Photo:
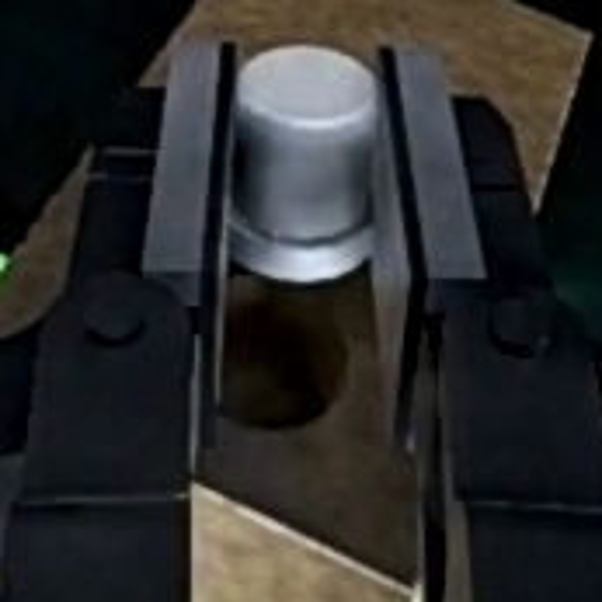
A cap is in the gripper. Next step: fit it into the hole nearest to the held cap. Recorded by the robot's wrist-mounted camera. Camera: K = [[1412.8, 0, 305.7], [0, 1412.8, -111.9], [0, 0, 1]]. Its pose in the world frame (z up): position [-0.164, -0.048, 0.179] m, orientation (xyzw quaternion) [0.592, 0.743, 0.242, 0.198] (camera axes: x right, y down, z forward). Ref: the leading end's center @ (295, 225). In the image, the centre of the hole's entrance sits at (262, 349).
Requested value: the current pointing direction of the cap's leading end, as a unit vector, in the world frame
[0.97, 0.15, 0.18]
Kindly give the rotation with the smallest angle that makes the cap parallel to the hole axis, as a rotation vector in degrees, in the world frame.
[0, 10, -9]
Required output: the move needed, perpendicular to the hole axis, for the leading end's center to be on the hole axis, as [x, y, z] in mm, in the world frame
[0.0, -1.0, 7.7]
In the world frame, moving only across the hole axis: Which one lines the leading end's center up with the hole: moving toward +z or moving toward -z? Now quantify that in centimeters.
0.77 cm +z
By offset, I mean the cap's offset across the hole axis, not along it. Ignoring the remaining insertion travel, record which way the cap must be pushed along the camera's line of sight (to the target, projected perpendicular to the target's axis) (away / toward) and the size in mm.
Toward, 7.7 mm
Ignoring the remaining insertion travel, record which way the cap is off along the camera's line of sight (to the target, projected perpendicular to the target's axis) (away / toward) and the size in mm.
Away, 7.7 mm
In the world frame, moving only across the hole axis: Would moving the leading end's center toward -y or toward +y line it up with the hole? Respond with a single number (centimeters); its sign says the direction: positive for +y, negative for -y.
-0.10
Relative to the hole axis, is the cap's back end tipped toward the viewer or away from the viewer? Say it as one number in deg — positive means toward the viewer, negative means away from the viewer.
-8
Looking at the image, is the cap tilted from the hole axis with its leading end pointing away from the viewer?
No
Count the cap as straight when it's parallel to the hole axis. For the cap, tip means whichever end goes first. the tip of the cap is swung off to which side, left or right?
right
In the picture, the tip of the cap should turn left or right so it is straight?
left
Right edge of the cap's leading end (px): (377, 241)
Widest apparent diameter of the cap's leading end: 166 px
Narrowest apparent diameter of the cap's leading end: 109 px
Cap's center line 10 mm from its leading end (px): (301, 152)
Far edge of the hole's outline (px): (285, 281)
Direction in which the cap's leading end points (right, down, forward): [-0.07, 0.90, 0.44]
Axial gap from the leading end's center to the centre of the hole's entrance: 1.21 cm
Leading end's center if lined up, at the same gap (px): (285, 281)
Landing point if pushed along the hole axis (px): (272, 293)
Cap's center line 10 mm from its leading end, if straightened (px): (315, 165)
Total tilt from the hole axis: 13°
